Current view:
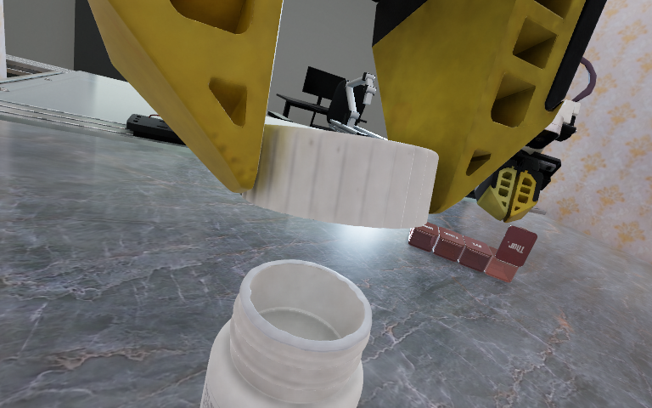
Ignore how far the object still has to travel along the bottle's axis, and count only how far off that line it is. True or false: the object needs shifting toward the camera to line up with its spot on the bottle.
False
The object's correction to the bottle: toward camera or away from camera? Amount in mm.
Away from camera, 2.5 mm.
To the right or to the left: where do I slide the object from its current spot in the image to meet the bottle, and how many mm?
To the right, 0.9 mm
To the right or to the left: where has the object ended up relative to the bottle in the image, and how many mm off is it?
To the left, 0.9 mm
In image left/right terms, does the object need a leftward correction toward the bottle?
No
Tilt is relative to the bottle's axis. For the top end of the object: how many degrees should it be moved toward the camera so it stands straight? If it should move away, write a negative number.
+9.5°
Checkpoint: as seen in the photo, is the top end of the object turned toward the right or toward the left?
left
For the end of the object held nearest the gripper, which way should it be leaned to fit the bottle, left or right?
right
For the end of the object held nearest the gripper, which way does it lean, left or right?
left
